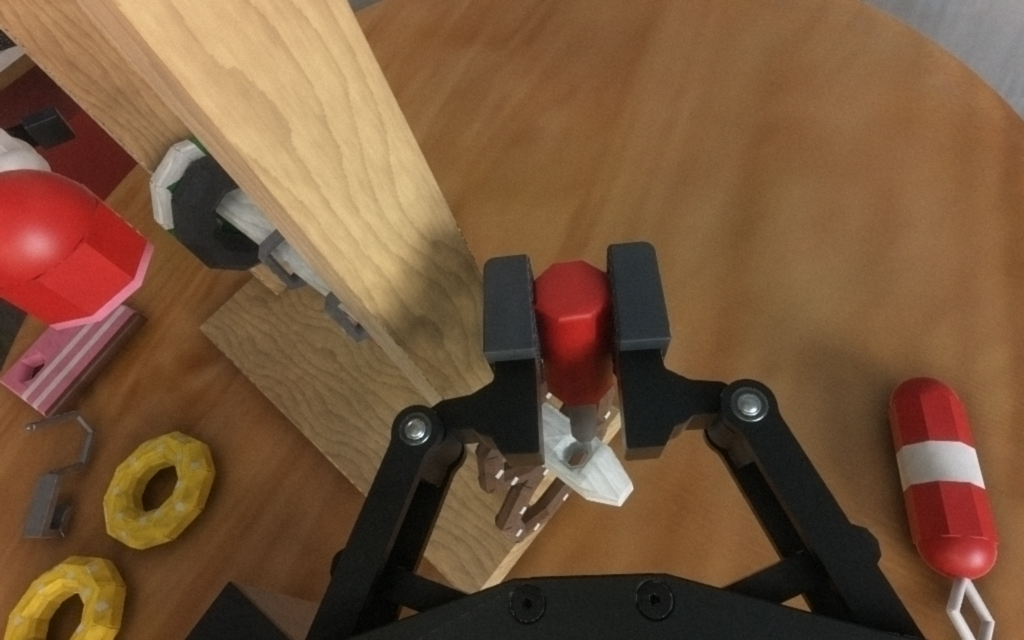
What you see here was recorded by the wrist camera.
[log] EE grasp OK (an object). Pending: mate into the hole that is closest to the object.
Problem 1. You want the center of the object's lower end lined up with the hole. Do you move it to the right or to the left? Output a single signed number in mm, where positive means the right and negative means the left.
-3.7

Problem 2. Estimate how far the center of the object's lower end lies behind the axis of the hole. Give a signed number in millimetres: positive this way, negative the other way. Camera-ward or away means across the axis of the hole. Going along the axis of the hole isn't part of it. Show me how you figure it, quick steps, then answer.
Bottom at [584, 437], hole at [574, 451]
Gap along the axis ≈ 17.2 mm
Pushed straight in, it lands at [594, 461]
Its miss has a component of 17.3 px toward the viewer
Scale that way ≈ 3.68 px/mm
Offset = 17.3 / 3.68 = 4.7 mm
Final answer: -4.7

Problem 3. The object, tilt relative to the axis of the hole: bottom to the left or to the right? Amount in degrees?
7° left

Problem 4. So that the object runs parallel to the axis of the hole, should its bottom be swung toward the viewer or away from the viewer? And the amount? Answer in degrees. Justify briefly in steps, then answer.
Bottom at [584, 437]
50 mm back along its center line: [572, 308]
If it were straight, that would be at [542, 332]
The difference has a component of 11.2 px away from the viewer
At about 4.92 px/mm, that's 11.2 / 4.92 = 2.3 mm
Its top leans asin(2.3 / 50) = 3° that way, so its bottom points toward the viewer
Final answer: 3° away

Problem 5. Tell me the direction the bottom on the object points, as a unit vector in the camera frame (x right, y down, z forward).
[0.14, 0.60, 0.79]
